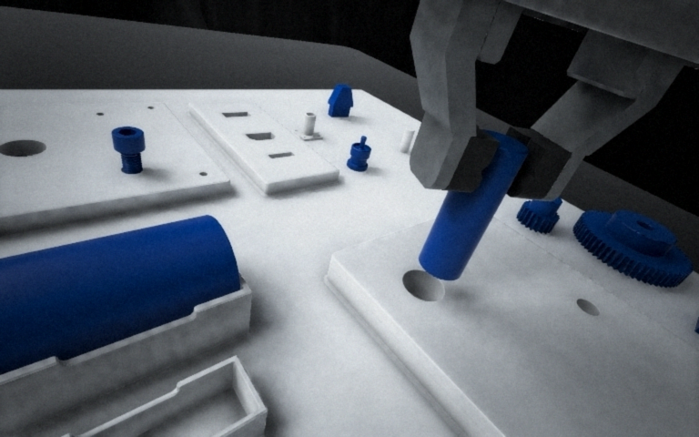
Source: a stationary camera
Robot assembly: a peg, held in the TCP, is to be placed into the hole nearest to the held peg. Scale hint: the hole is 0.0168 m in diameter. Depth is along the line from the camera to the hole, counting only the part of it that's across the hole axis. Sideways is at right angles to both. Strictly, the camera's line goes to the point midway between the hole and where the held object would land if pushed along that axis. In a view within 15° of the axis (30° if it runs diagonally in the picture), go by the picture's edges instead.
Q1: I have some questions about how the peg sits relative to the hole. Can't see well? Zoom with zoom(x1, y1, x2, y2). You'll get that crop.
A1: zoom(330, 70, 630, 370)
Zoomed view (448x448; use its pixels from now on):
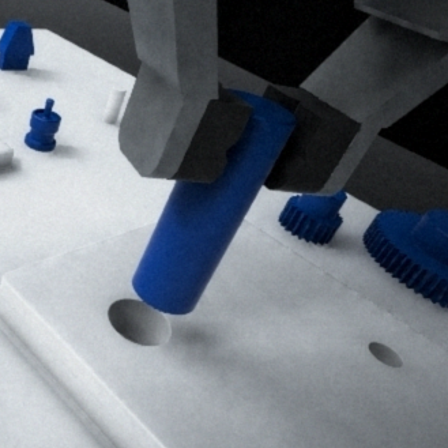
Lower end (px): (163,292)
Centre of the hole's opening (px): (139,321)
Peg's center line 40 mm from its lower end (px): (236,145)
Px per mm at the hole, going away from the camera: 2.4
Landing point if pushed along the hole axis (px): (144,332)
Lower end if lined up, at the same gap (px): (157,281)
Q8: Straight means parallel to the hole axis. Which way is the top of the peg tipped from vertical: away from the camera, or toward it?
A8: away
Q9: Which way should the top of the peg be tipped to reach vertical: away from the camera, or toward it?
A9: toward
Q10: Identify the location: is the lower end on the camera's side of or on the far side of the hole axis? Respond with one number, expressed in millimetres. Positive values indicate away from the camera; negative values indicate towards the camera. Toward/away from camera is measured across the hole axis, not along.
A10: -3
